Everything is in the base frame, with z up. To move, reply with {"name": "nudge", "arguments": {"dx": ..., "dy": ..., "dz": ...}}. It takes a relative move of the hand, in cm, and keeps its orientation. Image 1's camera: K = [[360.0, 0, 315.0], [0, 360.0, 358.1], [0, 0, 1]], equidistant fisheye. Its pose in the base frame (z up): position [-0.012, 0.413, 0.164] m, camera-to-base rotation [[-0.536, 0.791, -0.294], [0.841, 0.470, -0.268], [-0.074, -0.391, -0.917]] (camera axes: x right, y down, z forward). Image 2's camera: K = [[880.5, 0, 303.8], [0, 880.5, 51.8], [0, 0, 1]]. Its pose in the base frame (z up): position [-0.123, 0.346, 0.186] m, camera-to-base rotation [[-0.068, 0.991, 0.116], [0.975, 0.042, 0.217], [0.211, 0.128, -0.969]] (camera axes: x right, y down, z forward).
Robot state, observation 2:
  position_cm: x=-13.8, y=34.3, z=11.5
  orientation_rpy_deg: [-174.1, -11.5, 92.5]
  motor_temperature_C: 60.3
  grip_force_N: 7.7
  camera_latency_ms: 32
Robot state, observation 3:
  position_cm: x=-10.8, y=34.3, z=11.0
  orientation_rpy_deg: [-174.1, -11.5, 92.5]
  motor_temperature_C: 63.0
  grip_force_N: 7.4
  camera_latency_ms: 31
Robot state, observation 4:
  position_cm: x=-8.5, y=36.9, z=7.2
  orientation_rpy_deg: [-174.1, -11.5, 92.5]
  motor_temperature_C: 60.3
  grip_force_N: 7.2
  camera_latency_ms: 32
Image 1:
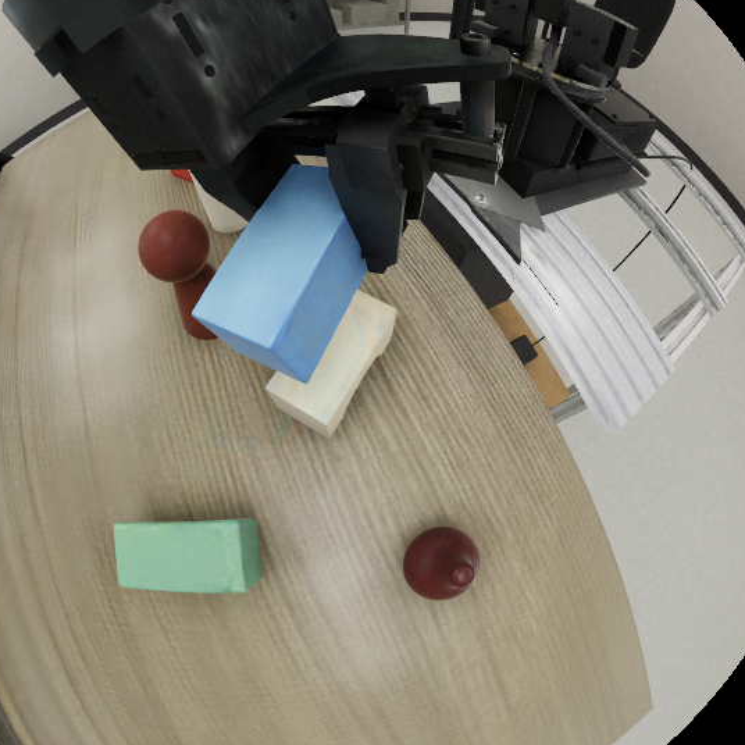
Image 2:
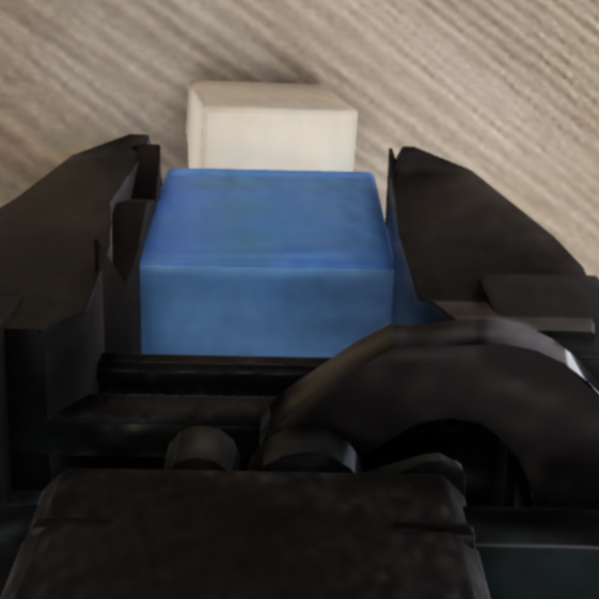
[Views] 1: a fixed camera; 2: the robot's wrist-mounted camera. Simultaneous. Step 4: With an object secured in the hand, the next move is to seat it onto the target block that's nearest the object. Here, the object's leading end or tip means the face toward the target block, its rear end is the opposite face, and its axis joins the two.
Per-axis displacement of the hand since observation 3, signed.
x=2.3, y=2.6, z=-3.8
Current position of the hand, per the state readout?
x=-8.5, y=36.9, z=7.2
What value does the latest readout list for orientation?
[-174.1, -11.5, 92.5]
